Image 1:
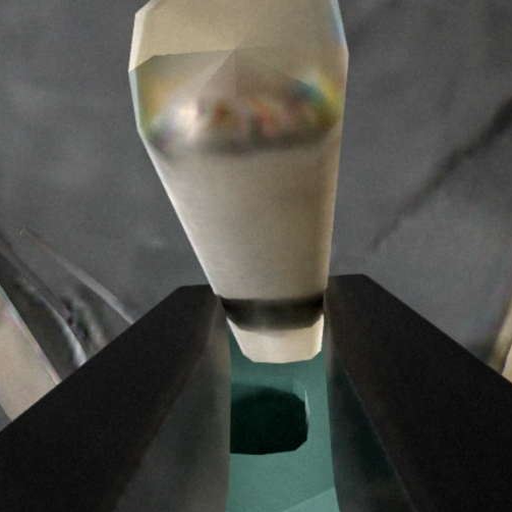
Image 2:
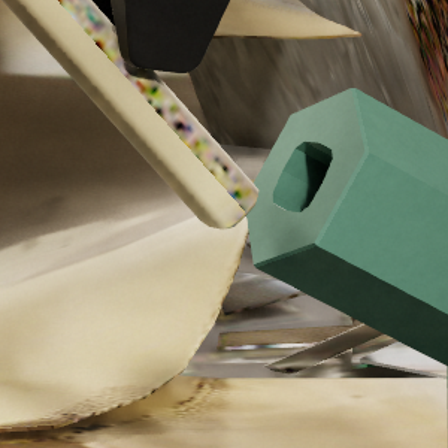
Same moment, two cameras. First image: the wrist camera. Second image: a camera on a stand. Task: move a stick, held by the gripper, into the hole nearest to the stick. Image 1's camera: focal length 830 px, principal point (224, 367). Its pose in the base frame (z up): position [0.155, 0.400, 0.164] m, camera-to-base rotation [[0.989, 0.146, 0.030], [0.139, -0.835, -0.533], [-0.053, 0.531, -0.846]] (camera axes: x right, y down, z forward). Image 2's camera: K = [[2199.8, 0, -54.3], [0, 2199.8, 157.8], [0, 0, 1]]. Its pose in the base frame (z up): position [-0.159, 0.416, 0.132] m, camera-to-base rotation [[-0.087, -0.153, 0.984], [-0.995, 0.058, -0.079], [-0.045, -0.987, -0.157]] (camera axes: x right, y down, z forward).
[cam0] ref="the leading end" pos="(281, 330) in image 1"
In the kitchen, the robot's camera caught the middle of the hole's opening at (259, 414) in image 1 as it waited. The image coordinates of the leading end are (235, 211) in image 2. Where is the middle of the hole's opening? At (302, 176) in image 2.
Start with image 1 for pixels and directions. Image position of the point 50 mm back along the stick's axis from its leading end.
(259, 198)

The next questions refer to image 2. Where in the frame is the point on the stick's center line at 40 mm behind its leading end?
(68, 24)

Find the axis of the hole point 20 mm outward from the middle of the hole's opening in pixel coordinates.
(195, 119)

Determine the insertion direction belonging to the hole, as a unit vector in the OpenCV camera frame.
[0.84, 0.43, 0.33]

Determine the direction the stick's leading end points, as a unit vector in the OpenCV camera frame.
[0.65, 0.69, 0.31]

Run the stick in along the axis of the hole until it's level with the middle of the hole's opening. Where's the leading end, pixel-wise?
(265, 227)

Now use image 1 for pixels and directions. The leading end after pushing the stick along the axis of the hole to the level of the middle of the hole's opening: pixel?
(282, 351)

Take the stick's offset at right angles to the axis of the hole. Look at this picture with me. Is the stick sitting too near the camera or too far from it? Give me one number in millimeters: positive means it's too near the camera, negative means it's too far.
-9 mm

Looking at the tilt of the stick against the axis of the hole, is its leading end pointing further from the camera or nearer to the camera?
further

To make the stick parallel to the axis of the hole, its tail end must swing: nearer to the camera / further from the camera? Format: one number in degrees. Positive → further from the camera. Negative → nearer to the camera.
19

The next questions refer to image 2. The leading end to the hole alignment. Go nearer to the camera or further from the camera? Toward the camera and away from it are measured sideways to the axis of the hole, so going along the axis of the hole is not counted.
nearer

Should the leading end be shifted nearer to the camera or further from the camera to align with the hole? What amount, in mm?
nearer, 3 mm
